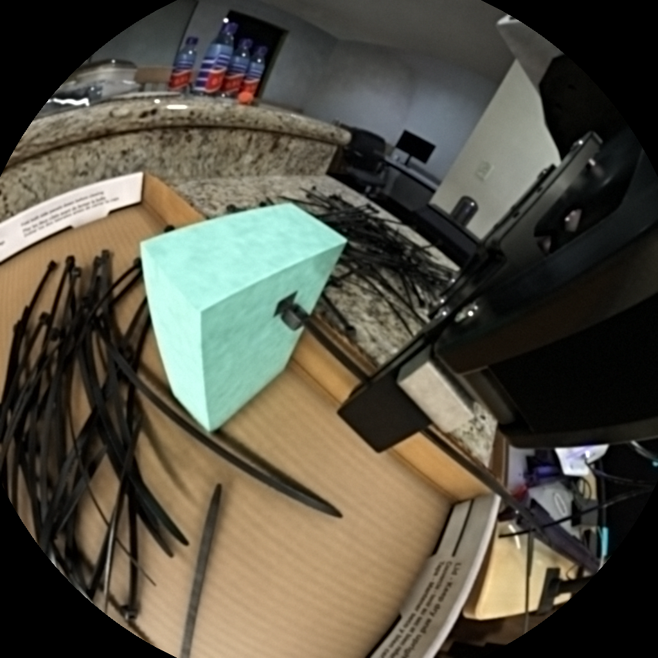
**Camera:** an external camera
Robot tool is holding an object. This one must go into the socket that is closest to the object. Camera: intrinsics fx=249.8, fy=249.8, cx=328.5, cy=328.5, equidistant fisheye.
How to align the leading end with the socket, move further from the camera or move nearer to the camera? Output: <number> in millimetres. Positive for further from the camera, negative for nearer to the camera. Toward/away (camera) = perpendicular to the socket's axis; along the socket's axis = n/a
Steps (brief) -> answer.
Leading end at [287, 309], socket at [285, 303]
Gap along the axis ≈ 0.8 mm
Pushed straight in, it lands at [286, 308]
Its miss has a component of 3.4 px further from the camera
Scale that way ≈ 1.0 px/mm
Offset = 3.4 / 1.0 = 3.4 mm
So: -3.4
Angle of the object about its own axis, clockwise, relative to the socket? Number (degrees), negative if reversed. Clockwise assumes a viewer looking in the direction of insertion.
16
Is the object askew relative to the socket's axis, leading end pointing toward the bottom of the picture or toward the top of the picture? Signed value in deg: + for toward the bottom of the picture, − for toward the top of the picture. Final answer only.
-3
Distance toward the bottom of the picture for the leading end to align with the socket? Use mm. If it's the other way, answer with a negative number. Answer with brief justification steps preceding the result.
Leading end at [287, 309], socket at [285, 303]
Gap along the axis ≈ 0.8 mm
Pushed straight in, it lands at [286, 308]
Its miss has a component of 3.0 px toward the bottom of the picture
Scale that way ≈ 3.02 px/mm
Offset = 3.0 / 3.02 = 1.0 mm
So: -1.0
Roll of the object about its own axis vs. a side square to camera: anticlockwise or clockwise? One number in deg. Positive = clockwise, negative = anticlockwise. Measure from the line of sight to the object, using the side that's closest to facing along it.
-33
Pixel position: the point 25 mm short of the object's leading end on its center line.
[342, 361]
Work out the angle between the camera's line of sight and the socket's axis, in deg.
70
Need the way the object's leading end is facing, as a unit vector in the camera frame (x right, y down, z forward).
[-0.73, -0.67, 0.11]
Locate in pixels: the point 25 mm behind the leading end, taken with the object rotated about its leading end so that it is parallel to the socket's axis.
[345, 358]
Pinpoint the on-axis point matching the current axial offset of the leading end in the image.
[287, 305]
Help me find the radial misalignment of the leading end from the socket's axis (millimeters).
3.5
